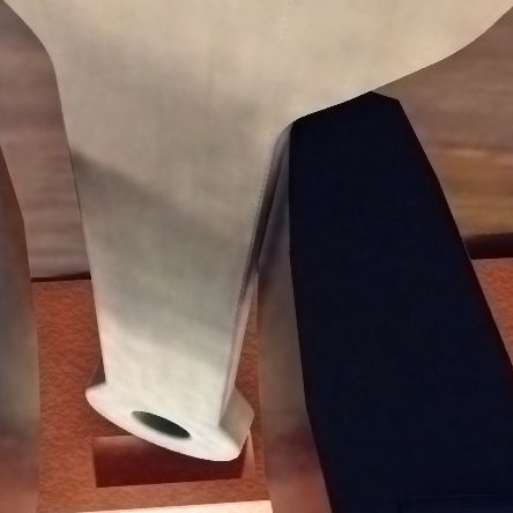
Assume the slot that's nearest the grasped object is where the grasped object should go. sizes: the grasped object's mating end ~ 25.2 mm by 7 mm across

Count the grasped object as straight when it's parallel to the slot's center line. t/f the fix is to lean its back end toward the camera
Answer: false
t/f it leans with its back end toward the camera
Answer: true
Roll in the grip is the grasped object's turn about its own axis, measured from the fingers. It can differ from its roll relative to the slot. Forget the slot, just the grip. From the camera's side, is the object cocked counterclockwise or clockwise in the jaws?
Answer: clockwise
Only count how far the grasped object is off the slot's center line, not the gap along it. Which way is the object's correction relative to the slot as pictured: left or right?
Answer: Right
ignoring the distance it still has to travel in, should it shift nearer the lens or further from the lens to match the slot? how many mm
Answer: nearer the lens, 1.7 mm
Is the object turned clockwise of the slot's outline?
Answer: Yes.
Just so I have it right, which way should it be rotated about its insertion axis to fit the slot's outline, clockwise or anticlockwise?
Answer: Anticlockwise
